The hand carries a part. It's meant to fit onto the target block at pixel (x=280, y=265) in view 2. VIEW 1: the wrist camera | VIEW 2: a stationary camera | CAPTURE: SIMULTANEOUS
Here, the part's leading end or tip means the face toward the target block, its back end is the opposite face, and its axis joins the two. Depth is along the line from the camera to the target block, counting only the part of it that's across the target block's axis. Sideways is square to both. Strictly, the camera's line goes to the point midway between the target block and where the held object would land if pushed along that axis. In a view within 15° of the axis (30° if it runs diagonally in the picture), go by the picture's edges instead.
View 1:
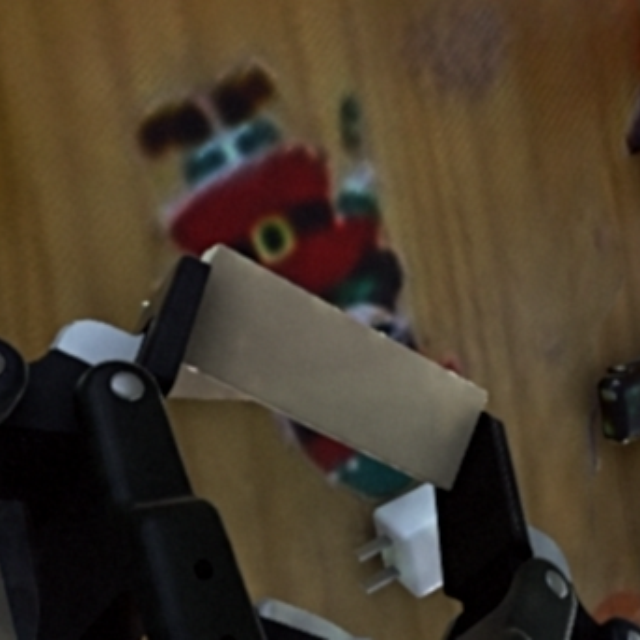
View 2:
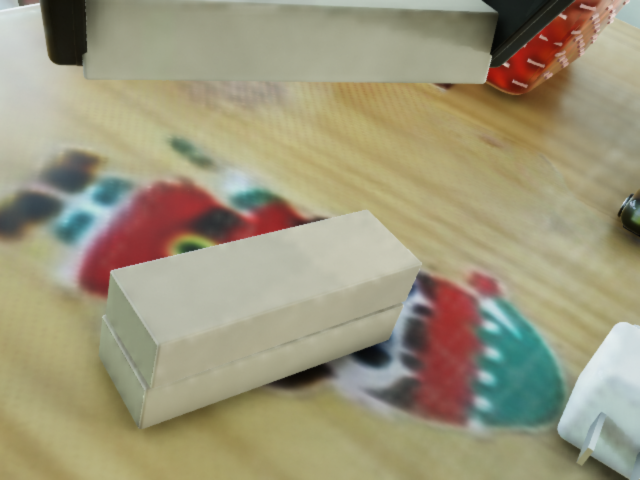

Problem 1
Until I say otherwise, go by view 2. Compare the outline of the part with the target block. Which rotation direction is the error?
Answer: Clockwise
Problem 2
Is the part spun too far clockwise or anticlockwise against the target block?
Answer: clockwise
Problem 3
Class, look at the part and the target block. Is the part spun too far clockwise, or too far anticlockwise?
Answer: clockwise
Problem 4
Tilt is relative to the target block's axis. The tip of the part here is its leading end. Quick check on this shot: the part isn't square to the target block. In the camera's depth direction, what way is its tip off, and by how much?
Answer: Toward the camera, 4°
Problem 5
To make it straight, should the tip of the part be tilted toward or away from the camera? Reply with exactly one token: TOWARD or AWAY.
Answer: AWAY
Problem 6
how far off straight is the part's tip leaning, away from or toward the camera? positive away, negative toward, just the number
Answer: -4°
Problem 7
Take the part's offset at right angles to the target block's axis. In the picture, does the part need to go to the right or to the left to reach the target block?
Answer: It needs to go to the right.
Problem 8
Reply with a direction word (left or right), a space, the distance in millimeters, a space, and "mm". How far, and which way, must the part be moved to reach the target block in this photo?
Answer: right 10.3 mm
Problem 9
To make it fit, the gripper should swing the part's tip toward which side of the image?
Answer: Left
